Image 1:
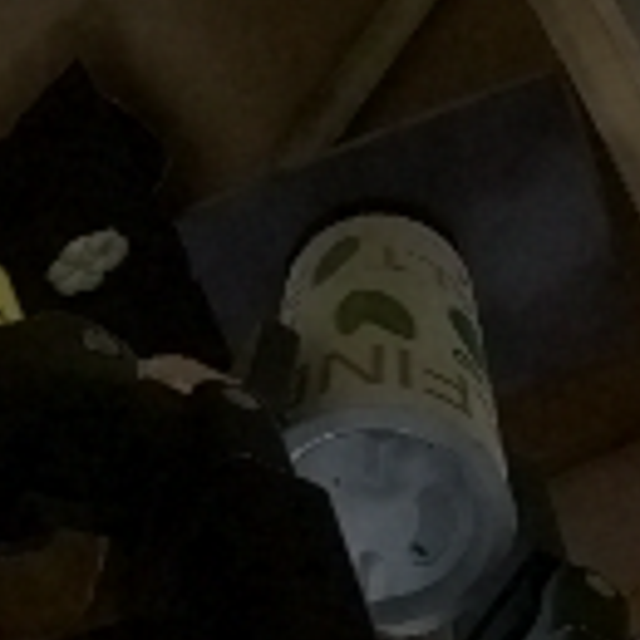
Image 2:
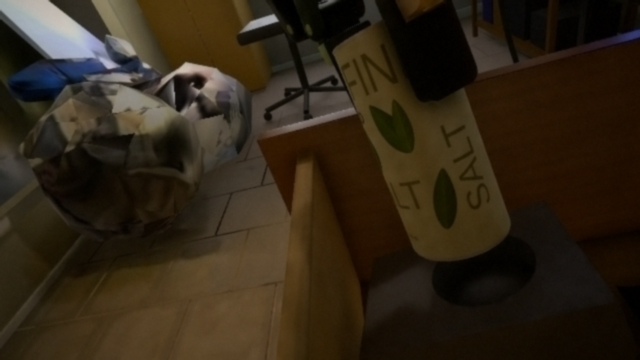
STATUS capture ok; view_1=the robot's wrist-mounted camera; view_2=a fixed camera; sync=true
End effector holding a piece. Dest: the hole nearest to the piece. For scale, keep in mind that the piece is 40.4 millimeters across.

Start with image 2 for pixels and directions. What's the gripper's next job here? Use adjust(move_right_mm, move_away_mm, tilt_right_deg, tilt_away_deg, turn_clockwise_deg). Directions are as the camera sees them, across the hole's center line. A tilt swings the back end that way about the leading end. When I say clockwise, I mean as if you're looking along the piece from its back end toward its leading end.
adjust(1.1, 2.7, -6, -6, 0)

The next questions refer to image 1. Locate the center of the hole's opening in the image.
[376, 292]

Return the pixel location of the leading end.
[378, 300]

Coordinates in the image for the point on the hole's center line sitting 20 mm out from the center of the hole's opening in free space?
[380, 312]

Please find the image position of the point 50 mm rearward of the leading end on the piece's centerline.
[377, 402]

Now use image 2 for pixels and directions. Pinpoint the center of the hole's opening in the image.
[479, 267]

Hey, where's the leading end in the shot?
[460, 236]

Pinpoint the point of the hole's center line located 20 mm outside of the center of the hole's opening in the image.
[461, 232]

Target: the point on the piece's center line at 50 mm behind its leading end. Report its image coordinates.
[419, 128]

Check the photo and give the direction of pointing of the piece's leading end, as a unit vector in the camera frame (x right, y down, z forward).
[0.41, 0.89, 0.19]

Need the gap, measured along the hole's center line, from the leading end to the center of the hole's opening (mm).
20.2 mm

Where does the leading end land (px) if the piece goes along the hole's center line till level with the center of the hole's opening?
[479, 271]

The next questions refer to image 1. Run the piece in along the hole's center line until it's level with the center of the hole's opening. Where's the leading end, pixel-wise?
[375, 281]

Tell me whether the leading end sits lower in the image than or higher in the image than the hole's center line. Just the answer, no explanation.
higher

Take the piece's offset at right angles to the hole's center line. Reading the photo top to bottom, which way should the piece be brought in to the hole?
Toward the bottom

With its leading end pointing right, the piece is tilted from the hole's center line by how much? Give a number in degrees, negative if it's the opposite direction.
2.7
